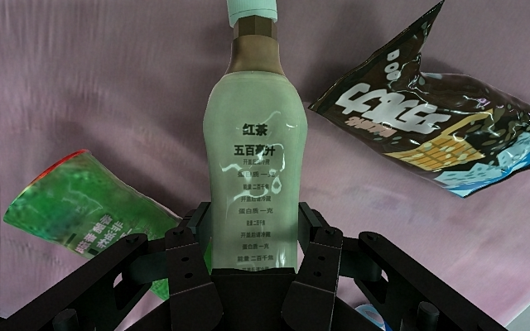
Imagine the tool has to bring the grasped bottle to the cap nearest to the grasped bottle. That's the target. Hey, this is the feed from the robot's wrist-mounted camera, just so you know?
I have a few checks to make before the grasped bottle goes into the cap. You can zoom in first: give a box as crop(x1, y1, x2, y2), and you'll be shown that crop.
crop(170, 0, 380, 210)
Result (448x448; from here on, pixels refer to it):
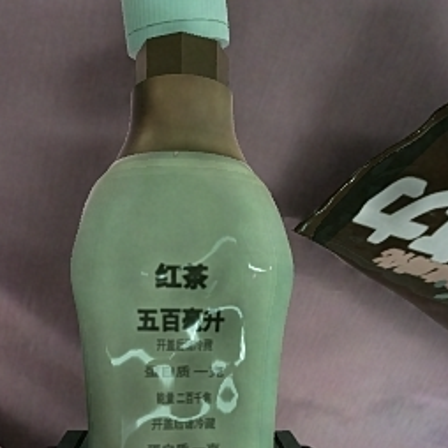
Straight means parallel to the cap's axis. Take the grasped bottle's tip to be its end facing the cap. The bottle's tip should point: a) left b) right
a
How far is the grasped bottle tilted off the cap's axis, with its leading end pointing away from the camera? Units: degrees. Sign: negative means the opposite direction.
16
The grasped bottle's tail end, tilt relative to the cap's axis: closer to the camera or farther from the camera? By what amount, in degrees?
16 degrees closer
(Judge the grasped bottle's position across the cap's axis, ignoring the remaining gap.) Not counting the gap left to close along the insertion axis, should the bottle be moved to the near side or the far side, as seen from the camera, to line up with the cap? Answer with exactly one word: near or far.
far
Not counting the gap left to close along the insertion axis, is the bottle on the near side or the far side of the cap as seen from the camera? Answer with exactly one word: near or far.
near
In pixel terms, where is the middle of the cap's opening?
[179, 50]
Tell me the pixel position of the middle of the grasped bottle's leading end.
[182, 56]
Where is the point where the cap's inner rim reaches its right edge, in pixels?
[223, 44]
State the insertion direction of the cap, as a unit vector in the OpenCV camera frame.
[-0.11, -0.92, -0.37]
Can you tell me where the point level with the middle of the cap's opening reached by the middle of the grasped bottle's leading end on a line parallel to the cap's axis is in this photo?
[180, 37]
